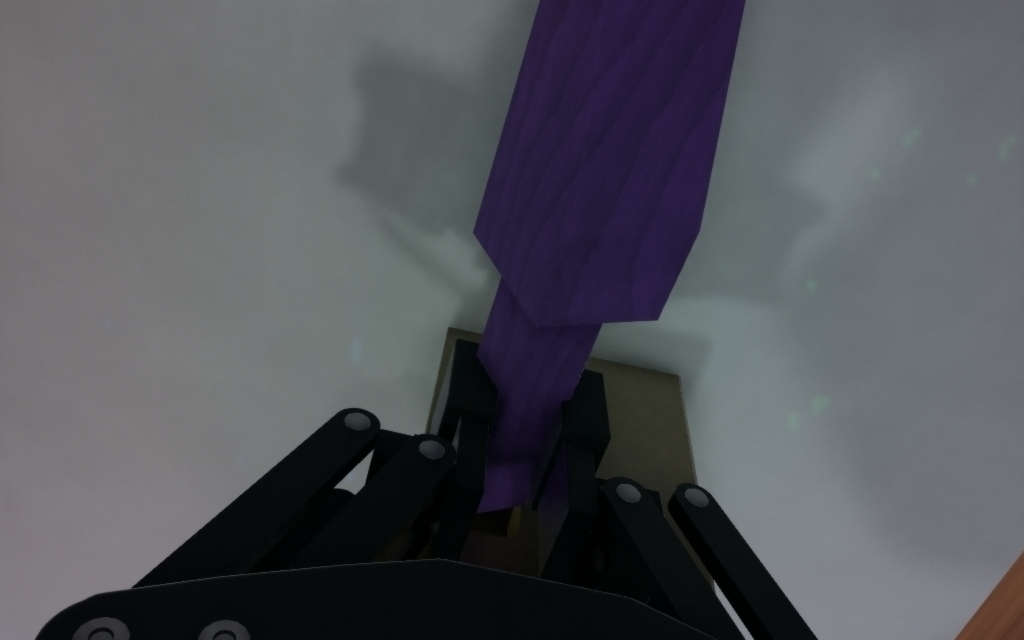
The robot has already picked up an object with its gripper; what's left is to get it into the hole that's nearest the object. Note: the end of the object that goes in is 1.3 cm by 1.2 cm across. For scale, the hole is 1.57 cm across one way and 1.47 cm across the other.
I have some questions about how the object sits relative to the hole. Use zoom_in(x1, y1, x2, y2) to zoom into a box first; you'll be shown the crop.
zoom_in(350, 200, 760, 610)
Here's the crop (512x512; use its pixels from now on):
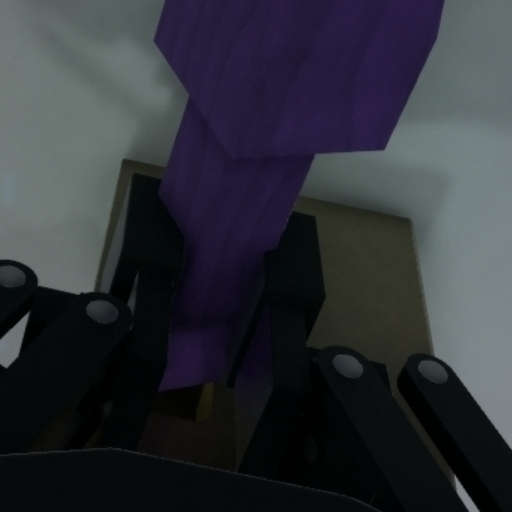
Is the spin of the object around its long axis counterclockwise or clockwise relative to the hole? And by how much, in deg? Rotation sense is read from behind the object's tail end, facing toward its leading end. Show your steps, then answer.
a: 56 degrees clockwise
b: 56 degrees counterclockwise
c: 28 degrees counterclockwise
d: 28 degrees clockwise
Across its leading end, its midline runs from (127, 360) to (204, 349)
Matched to the hole, that would run from (124, 344) to (208, 365)
So it's rolled about 28° counterclockwise
Answer: c
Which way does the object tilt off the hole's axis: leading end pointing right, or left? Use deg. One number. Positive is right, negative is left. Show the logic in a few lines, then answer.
Leading end at (166, 354)
50 mm back along its center line: (279, 52)
If it were straight, that would be at (251, 46)
The difference has a component of 28.3 px right
At about 9.01 px/mm, that's 28.3 / 9.01 = 3.1 mm
Its tail end leans asin(3.1 / 50) = 4° that way, so its leading end points left
Answer: -4
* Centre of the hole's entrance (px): (162, 369)
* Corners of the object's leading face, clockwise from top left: (111, 325), (187, 315), (223, 384), (144, 398)
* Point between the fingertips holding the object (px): (206, 232)
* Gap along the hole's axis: 2.7 mm
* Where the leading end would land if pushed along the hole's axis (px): (163, 368)
